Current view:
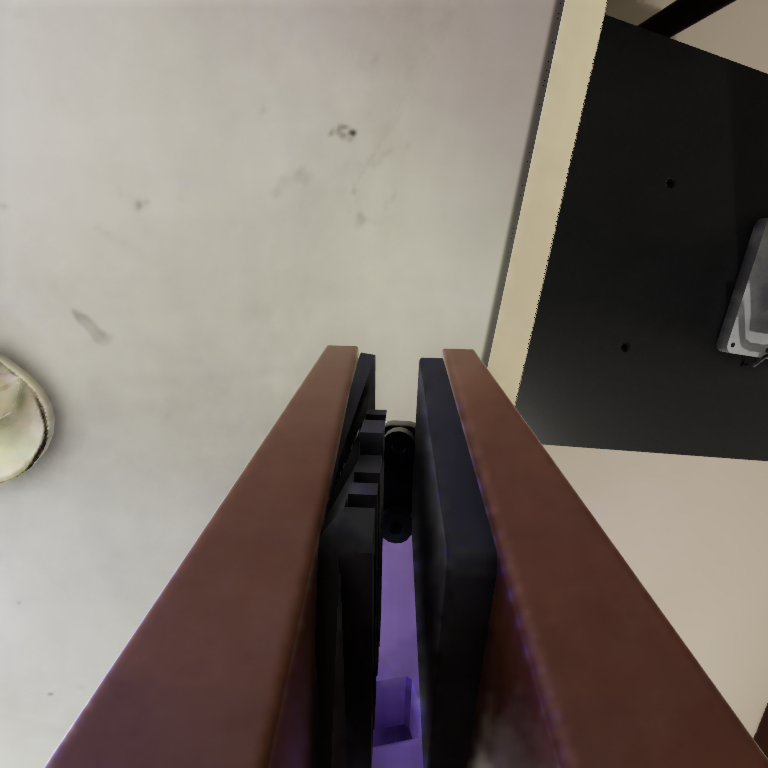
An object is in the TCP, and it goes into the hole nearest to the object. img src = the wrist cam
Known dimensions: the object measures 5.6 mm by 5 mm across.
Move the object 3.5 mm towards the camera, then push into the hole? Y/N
No. Tilt the object's rear end 2.9° towards the camera, pivoting on its leading end. Twist it 19.2° counterclockwise, as seen from its rear end. Then make that move, and guide it straight in.

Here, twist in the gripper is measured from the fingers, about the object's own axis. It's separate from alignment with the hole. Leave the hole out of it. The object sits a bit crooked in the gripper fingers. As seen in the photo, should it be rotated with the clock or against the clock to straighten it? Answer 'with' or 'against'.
against

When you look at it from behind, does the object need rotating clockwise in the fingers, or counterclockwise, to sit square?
counterclockwise
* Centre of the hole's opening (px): (385, 709)
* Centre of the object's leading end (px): (396, 535)
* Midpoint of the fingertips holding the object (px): (396, 439)
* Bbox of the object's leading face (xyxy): [377, 526, 415, 545]
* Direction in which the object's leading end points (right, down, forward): [-0.03, 0.98, 0.20]
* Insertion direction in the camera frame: [-0.03, 0.97, 0.25]
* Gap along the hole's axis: 28.5 mm
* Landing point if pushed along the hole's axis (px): (389, 690)
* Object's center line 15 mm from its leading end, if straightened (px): (400, 441)
